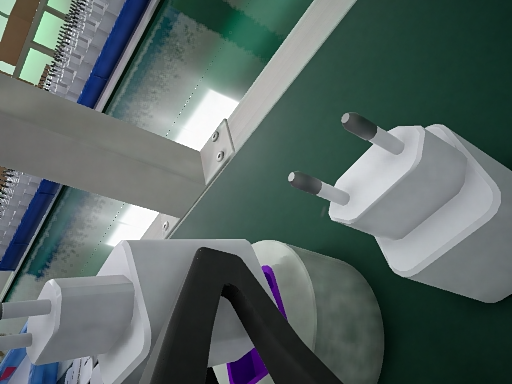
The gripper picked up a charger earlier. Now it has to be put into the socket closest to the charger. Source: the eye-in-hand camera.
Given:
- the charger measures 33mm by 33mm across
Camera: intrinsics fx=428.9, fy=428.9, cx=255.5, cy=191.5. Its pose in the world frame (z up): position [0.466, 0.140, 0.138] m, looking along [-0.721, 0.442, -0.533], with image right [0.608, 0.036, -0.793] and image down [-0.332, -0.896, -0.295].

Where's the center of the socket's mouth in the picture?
[251, 328]
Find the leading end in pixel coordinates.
[239, 299]
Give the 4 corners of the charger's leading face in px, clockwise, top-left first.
[247, 231], [286, 323], [230, 366], [201, 281]
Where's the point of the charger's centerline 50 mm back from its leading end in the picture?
[90, 317]
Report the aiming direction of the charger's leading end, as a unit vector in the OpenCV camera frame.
[0.76, 0.07, 0.65]
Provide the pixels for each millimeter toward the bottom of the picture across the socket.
2.7
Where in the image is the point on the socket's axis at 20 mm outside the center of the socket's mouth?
[207, 321]
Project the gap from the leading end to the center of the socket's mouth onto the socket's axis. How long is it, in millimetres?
18.5 mm
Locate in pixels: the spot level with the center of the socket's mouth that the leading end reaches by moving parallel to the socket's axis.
[280, 307]
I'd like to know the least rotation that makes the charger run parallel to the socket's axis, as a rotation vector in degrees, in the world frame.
[-15, -2, 0]
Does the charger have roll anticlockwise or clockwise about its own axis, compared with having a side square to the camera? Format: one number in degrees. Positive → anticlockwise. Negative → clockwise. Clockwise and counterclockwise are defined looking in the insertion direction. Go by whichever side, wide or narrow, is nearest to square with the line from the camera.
+23.7
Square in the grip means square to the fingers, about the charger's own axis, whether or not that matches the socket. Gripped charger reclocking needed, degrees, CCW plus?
+4.9°
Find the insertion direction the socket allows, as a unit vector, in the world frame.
[0.00, 0.00, -1.00]
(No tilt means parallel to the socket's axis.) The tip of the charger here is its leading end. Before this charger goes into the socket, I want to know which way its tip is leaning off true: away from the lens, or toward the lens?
Away from the lens
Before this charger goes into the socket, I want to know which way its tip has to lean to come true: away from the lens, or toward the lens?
Toward the lens
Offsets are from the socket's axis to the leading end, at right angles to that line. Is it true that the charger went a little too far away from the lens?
No
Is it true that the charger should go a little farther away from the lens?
Yes
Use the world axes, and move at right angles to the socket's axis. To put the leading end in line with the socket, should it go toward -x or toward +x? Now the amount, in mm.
-x, 17.3 mm
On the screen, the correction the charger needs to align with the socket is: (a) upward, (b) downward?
(b) downward
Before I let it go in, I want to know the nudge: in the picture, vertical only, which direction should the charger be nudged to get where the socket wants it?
Down
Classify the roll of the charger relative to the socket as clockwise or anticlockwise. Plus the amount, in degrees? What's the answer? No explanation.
Clockwise, 4.0°
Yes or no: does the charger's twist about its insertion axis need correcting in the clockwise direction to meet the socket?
No
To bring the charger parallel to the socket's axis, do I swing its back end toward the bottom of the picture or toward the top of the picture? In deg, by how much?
Up, 14.0°
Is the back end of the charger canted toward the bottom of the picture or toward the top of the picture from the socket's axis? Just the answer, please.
Down
